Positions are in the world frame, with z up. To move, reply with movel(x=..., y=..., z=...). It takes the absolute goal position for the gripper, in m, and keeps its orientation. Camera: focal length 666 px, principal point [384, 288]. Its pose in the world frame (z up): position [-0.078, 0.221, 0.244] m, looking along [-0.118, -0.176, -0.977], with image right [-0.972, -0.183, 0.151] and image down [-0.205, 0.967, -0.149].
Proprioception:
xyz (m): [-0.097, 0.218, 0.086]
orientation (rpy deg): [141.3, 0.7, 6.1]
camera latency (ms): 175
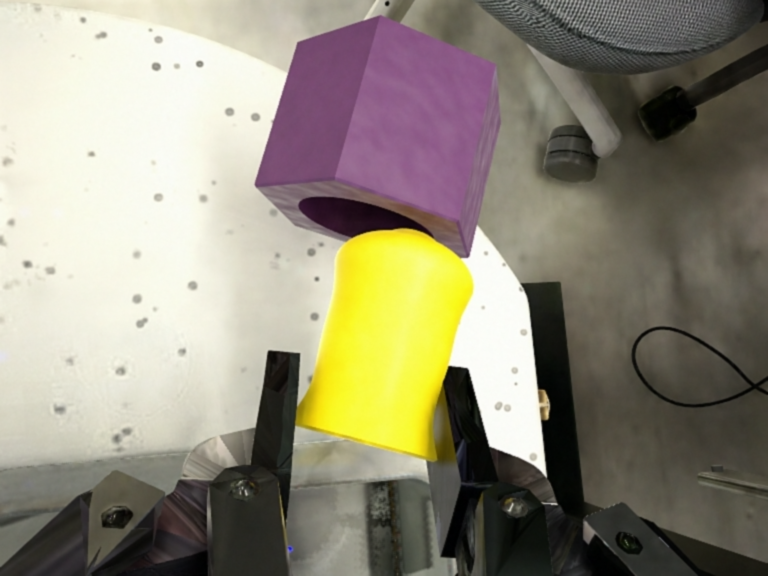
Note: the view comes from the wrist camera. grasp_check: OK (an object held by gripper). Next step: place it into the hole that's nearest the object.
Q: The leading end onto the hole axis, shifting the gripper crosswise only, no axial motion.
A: movel(x=-0.086, y=0.217, z=0.075)
